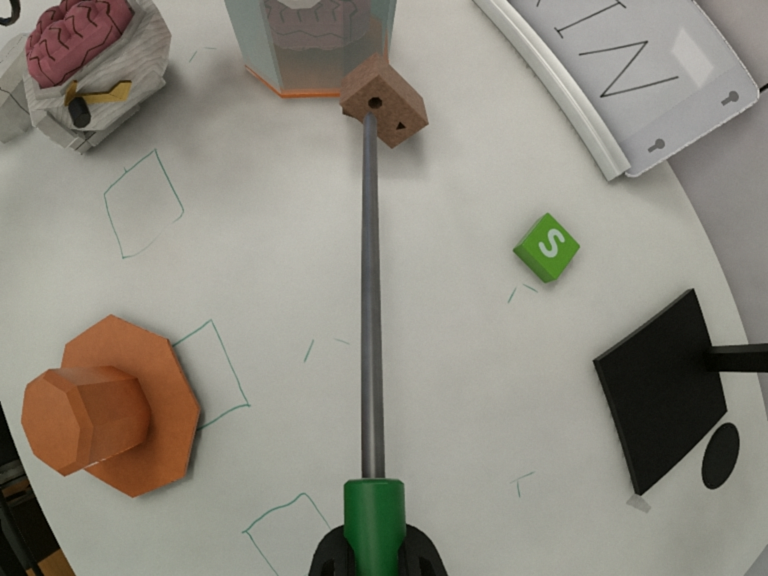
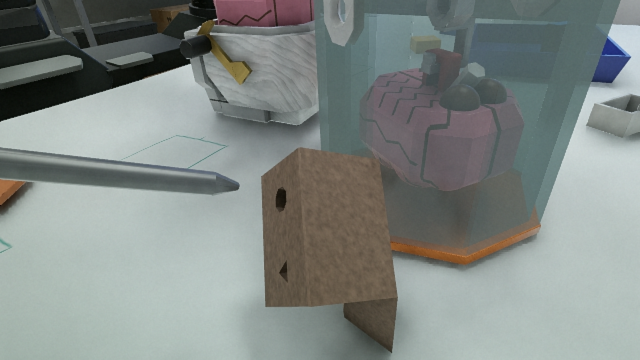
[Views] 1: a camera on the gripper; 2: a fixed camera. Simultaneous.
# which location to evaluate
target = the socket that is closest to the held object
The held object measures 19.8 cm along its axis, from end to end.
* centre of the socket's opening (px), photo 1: (375,103)
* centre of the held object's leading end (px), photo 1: (369,113)
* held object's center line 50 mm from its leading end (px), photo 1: (369,183)
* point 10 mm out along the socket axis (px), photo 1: (375,113)
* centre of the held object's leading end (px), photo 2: (238,186)
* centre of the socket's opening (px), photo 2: (280,199)
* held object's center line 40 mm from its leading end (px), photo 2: (58,168)
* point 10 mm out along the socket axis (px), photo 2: (247,197)
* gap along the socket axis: 12.0 mm
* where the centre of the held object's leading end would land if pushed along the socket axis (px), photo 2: (278,189)
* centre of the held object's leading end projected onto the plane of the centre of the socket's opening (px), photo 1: (369,100)

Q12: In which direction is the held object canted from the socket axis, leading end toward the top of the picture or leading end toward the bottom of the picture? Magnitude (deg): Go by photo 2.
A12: down, 1°

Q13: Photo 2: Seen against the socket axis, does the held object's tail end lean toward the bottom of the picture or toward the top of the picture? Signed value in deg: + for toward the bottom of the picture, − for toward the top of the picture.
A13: -1

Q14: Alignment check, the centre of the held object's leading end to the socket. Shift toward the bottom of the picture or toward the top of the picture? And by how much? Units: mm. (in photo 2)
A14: down, 2.8 mm

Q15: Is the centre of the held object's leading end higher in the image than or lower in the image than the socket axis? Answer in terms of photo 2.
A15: higher

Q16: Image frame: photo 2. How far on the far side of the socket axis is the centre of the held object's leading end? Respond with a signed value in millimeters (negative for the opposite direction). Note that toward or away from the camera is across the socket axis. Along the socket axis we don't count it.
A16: 1.9
